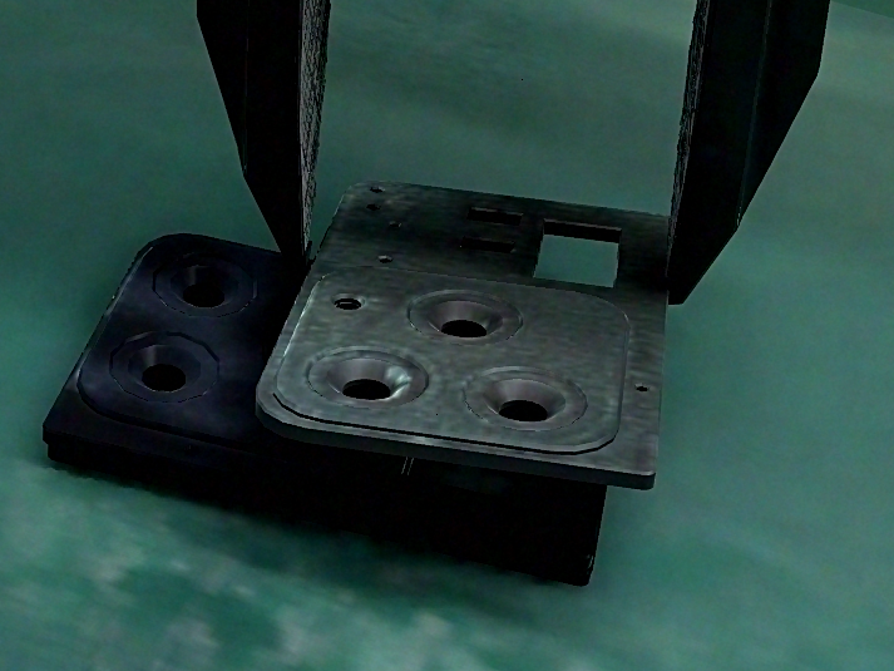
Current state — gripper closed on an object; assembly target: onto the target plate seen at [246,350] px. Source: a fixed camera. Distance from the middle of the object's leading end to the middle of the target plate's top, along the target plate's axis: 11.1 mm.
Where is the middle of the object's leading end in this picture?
(481, 319)
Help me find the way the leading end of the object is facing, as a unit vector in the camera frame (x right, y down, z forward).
[-0.05, 0.89, 0.45]
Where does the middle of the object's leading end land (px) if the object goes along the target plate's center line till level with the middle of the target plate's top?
(469, 381)
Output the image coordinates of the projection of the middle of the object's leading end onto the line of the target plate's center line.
(252, 287)
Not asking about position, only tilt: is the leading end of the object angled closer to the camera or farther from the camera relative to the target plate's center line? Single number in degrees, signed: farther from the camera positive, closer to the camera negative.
-9
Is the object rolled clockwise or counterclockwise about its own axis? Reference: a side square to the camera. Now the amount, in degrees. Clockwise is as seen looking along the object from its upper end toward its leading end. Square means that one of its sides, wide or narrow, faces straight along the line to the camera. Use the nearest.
clockwise, 4°
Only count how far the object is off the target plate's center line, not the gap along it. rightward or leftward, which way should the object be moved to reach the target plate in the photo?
leftward
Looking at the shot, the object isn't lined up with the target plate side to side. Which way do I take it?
Left
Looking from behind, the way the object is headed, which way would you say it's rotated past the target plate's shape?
Counterclockwise.
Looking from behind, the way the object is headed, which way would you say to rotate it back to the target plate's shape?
Clockwise.
